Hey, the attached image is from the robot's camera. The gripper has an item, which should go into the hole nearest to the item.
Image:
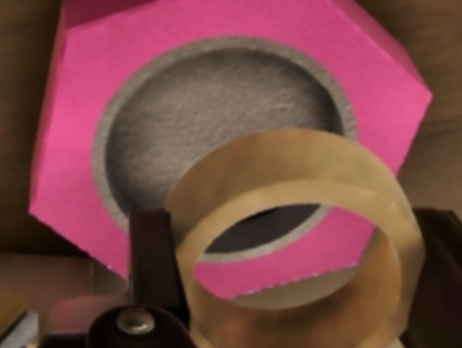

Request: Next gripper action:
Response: Move the item 0.0061 m left and 0.0036 m to the near side. Then guide it straight in.

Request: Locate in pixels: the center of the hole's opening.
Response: (224,158)

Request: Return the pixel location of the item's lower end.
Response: (280,233)

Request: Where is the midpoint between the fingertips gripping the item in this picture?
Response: (281,259)

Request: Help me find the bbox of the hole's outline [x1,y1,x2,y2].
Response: [104, 48, 344, 253]

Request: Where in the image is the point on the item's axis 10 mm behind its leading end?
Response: (289,271)

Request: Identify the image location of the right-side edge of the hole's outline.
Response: (343,127)

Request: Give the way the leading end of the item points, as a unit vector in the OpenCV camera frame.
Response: [-0.01, -0.59, 0.81]

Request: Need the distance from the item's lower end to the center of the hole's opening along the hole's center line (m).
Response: 0.0210

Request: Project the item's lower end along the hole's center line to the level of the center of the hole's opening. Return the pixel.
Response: (261,165)

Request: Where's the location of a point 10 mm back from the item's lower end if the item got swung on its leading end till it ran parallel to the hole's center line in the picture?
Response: (290,270)
